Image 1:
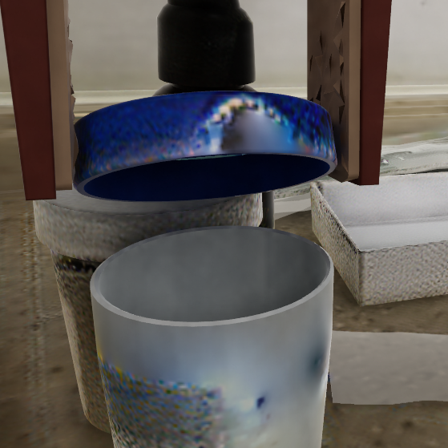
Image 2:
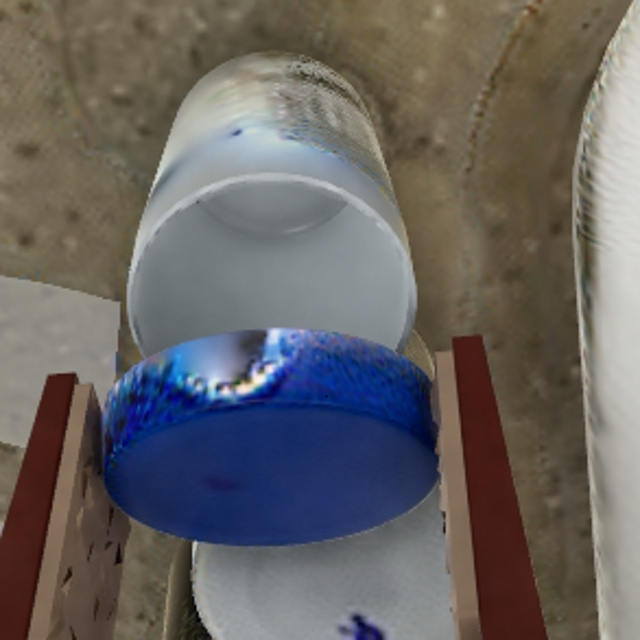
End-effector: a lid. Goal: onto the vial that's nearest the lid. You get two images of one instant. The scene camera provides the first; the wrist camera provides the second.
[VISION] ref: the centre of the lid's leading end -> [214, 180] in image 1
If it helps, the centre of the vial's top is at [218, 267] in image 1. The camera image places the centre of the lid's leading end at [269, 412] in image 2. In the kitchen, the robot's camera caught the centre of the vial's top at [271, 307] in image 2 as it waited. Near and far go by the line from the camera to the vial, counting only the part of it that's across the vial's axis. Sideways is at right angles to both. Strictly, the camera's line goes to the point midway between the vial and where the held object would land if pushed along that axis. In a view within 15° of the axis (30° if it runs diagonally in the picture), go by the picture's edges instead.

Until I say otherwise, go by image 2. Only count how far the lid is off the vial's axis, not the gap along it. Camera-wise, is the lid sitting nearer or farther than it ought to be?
farther
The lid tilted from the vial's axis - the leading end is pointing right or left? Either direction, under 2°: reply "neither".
left
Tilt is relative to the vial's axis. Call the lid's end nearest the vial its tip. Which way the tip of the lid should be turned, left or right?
It should be turned to the right.
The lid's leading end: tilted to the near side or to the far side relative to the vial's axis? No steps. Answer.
near side
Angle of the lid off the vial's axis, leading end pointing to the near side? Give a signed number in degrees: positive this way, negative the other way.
29
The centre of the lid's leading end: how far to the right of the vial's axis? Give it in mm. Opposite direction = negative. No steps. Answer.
-0.1
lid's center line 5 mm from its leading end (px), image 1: [211, 150]
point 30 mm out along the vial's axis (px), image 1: [212, 83]
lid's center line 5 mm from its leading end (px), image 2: [271, 449]
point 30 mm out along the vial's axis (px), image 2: [270, 443]
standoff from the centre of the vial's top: 12.4 mm
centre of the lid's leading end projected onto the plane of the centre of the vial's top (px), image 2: [270, 358]
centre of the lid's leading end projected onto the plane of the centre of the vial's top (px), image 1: [217, 248]
